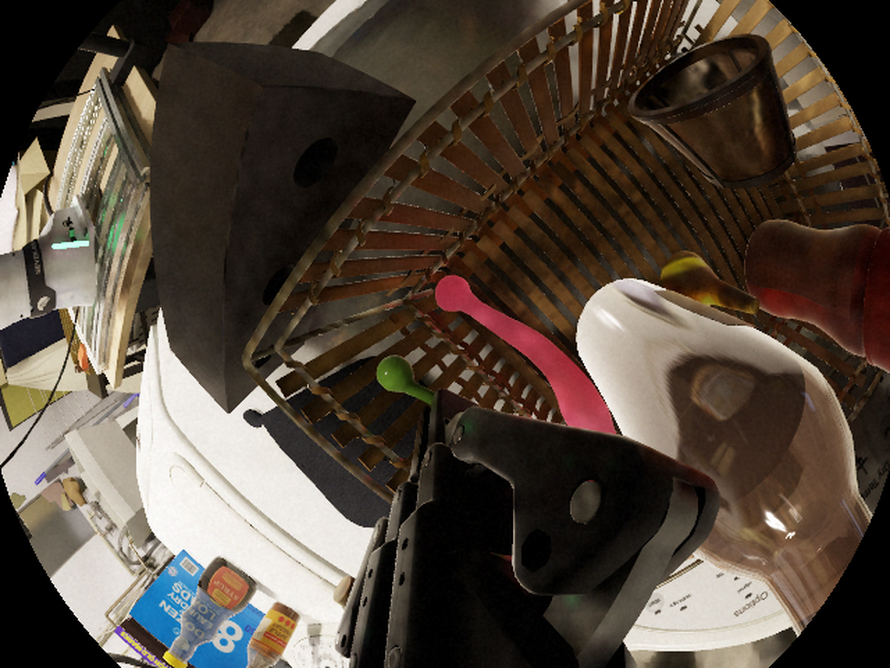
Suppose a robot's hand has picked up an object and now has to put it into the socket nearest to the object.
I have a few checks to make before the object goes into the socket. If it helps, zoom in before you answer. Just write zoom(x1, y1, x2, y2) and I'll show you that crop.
zoom(250, 210, 490, 450)
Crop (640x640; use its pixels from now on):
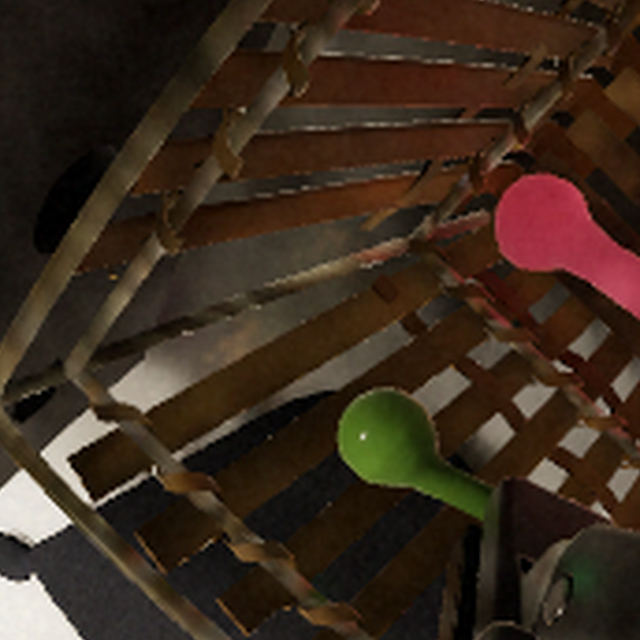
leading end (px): (349, 405)
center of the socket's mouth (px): (76, 201)
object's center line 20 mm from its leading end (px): (447, 487)
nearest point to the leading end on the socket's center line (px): (334, 422)
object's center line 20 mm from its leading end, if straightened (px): (450, 485)
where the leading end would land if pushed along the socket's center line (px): (97, 192)

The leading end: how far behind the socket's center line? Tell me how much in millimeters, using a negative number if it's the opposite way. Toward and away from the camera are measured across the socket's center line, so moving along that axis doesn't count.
+4.4

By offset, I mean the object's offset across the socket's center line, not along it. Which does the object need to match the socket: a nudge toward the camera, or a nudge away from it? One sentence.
It needs a nudge toward the camera.

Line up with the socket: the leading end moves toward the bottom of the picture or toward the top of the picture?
down

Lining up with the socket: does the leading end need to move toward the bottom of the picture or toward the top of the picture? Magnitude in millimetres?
down, 3.3 mm

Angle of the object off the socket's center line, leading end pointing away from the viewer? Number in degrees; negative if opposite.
-3
